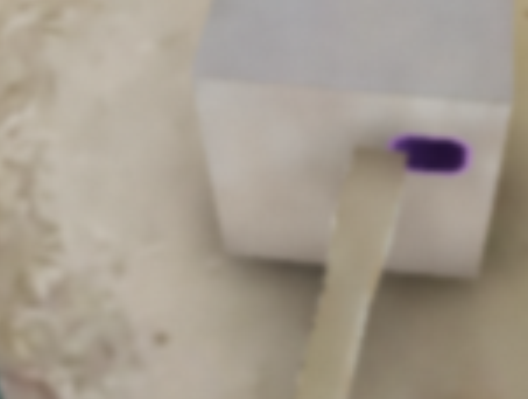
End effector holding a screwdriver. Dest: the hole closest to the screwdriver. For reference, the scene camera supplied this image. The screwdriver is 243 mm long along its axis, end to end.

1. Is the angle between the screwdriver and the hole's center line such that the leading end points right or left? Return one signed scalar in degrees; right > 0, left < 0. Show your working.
Leading end at (381, 150)
30 mm back along its center line: (337, 330)
If it were straight, that would be at (356, 337)
The difference has a component of 19.7 px left
At about 7.86 px/mm, that's 19.7 / 7.86 = 2.5 mm
Its tail end leans asin(2.5 / 30) = 5° that way, so its leading end points right
Answer: 5
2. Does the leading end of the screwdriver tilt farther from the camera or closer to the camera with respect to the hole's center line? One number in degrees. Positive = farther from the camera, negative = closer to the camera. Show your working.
Leading end at (381, 150)
30 mm back along its center line: (337, 330)
If it were straight, that would be at (356, 337)
The difference has a component of 3.5 px closer to the camera
At about 3.4 px/mm, that's 3.5 / 3.4 = 1.0 mm
Its tail end leans asin(1.0 / 30) = 2° that way, so its leading end points farther from the camera
Answer: 2
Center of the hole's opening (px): (429, 155)
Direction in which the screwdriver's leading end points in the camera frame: [0.24, -0.69, 0.68]
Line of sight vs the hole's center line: 53°
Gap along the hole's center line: 1.6 mm
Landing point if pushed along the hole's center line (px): (382, 142)
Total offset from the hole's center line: 7.3 mm
